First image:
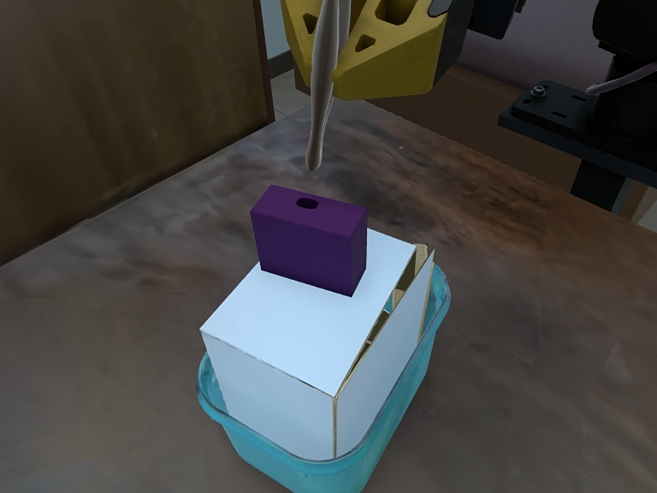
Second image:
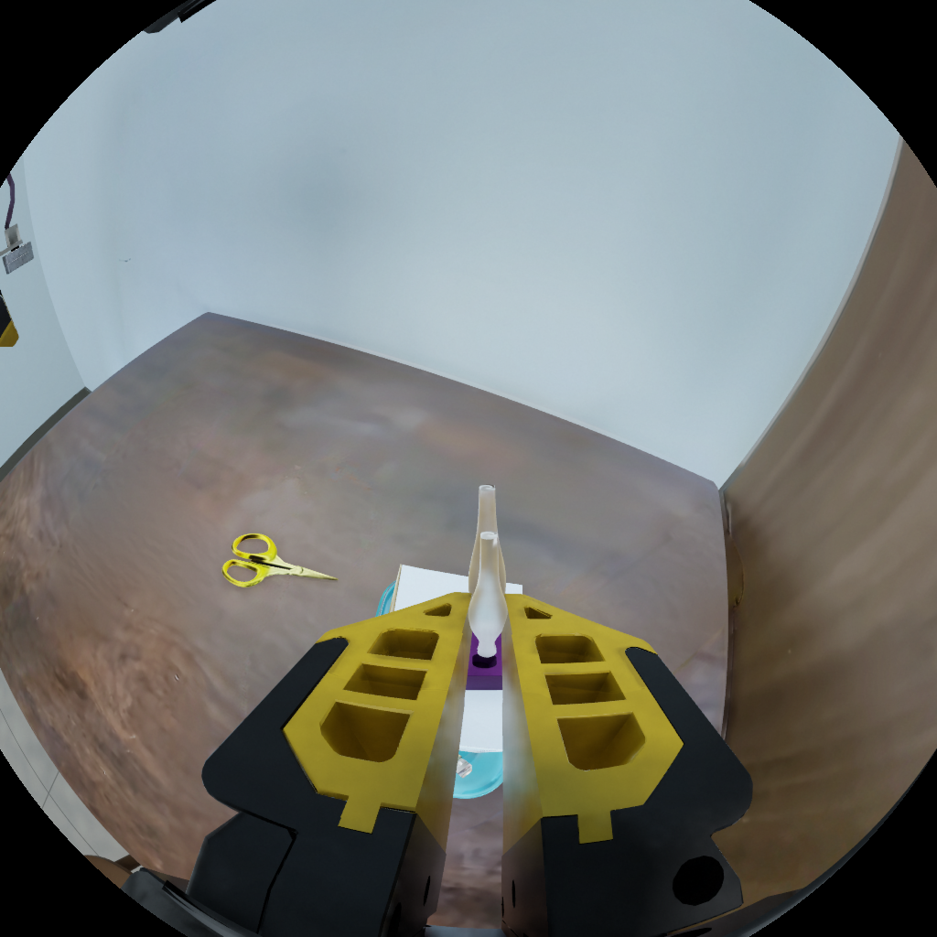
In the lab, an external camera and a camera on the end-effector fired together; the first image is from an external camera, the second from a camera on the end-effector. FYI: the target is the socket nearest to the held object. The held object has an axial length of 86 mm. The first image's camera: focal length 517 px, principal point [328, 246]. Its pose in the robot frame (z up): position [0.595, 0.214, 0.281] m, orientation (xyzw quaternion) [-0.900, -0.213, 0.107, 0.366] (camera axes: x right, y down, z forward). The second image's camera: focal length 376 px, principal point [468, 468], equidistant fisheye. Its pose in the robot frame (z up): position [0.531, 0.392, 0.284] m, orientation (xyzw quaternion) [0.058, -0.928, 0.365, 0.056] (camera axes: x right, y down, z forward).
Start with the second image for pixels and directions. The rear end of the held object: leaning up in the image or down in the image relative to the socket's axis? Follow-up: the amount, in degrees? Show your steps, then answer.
Leading end at [486, 654]
50 mm back along its center line: [487, 602]
If it were straight, that would be at [527, 600]
The difference has a component of 2.0 px down in the image
At about 4.01 px/mm, that's 2.0 / 4.01 = 0.5 mm
Its rear end leans asin(0.5 / 50) = 1° that way, so its leading end points up in the image
=> down, 1 degree
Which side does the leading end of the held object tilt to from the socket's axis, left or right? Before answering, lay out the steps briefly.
Leading end at [486, 654]
50 mm back along its center line: [487, 602]
If it were straight, that would be at [527, 600]
The difference has a component of 40.0 px left
At about 4.29 px/mm, that's 40.0 / 4.29 = 9.3 mm
Its rear end leans asin(9.3 / 50) = 11° that way, so its leading end points right
=> right
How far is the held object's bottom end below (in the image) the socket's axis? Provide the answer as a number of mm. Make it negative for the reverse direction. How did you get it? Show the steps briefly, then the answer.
Leading end at [486, 654], socket at [484, 660]
Gap along the axis ≈ 17.2 mm
Pushed straight in, it lands at [478, 664]
Its miss has a component of 4.2 px down in the image
Scale that way ≈ 2.43 px/mm
Offset = 4.2 / 2.43 = 1.7 mm
=> +1.7
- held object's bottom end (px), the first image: [311, 169]
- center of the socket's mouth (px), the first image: [307, 203]
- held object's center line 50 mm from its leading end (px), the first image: [329, 52]
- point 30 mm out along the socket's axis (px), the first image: [302, 143]
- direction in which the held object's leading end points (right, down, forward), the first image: [-0.14, 0.65, 0.75]
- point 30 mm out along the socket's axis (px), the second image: [501, 639]
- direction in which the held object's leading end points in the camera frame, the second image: [0.04, 0.67, 0.74]
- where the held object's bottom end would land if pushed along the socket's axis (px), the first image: [314, 202]
